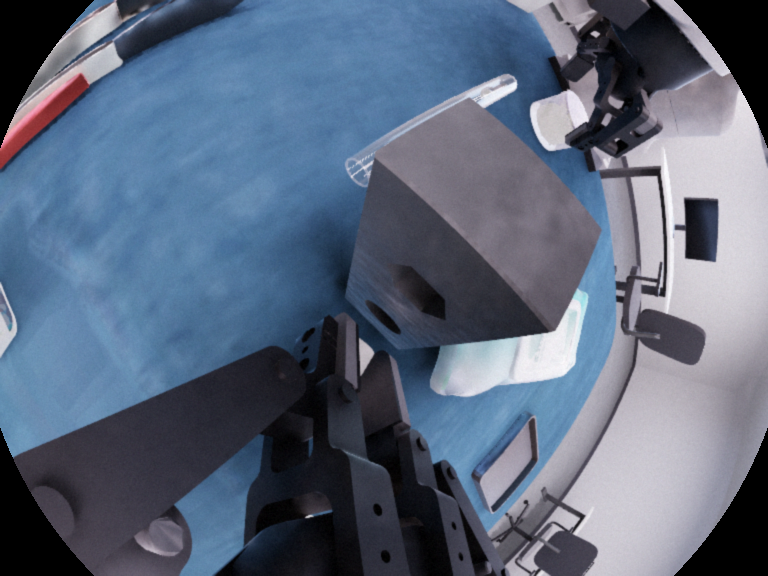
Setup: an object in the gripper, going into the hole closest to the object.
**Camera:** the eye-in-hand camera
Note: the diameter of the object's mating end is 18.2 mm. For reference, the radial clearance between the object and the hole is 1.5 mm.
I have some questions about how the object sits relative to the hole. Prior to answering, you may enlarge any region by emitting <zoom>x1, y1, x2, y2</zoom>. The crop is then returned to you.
<zoom>320, 260, 440, 380</zoom>
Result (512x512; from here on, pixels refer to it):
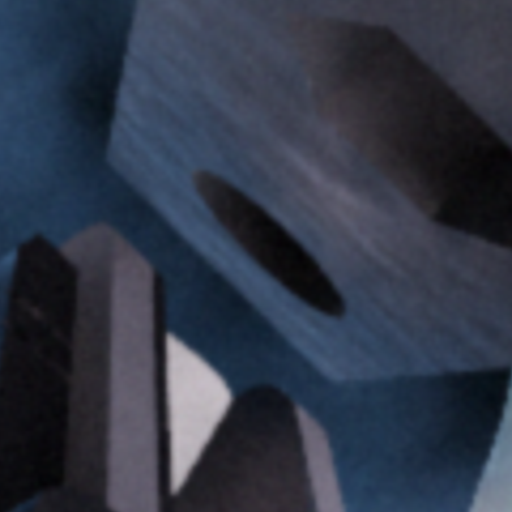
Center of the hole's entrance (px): (267, 245)
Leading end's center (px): (165, 350)
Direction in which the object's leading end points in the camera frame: [0.56, -0.73, 0.39]
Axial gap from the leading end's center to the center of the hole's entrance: 15.2 mm
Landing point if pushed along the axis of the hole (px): (274, 239)
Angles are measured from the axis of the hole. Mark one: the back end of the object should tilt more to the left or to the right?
left
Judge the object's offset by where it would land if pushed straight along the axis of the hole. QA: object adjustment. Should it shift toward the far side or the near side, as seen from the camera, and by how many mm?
Far side, 4.3 mm
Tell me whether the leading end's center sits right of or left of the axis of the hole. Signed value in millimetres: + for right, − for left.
0.1
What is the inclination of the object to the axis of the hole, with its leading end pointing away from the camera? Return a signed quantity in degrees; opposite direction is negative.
6
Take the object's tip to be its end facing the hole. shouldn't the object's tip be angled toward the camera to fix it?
yes
